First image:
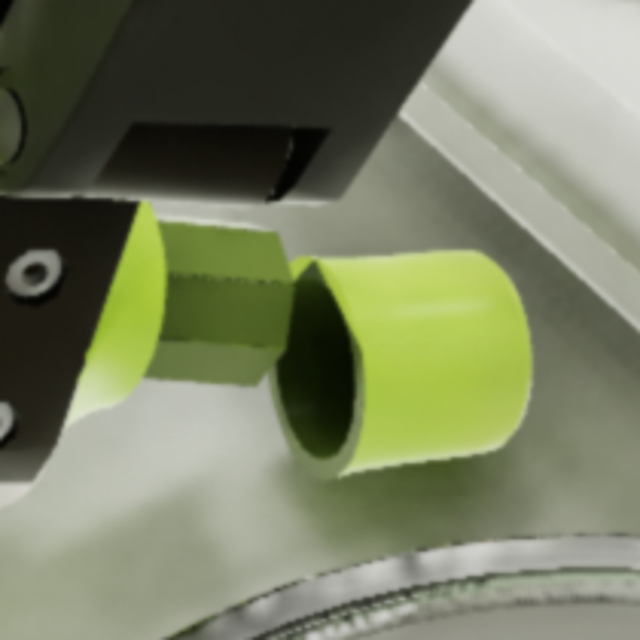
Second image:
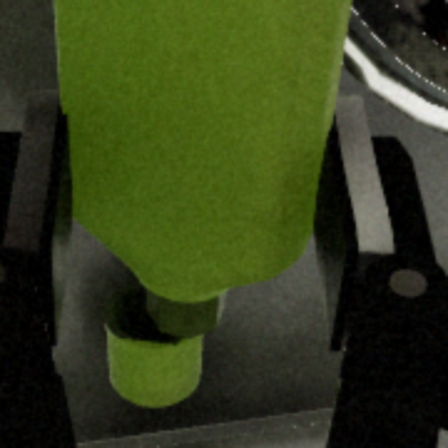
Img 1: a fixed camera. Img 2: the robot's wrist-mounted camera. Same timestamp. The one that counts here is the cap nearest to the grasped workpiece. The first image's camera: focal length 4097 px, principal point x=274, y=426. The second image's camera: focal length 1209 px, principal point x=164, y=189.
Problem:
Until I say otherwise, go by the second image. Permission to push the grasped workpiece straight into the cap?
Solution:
No. Tilt the grasped workpiece's back end 11° away from the camera, pivoting on its leading end. Shift the grasped workpiece 5.7 mm left and 3.2 mm away from the camera. Then guide it straight in.

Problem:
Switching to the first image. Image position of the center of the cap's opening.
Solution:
x=314, y=368

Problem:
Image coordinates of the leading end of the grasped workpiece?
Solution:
x=251, y=304

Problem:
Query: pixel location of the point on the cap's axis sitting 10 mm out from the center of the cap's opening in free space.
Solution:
x=210, y=379

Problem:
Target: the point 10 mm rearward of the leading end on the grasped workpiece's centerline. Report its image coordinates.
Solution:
x=151, y=296

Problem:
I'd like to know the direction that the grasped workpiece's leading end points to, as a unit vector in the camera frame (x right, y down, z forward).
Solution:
[0.86, 0.06, 0.51]

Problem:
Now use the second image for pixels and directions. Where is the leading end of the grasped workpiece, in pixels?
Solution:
x=185, y=307

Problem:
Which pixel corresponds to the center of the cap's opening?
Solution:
x=155, y=312

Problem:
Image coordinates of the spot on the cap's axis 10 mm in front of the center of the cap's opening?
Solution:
x=154, y=272

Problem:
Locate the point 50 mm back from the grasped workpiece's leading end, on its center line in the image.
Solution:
x=194, y=113

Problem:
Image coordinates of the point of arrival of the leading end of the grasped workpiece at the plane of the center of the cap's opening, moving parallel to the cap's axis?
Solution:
x=185, y=324

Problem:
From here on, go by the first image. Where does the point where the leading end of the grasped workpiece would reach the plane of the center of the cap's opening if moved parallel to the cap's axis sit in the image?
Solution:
x=295, y=300

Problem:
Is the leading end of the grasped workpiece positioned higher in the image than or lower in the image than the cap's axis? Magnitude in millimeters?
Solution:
higher, 6.1 mm

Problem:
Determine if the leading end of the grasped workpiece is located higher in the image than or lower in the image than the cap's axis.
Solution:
higher
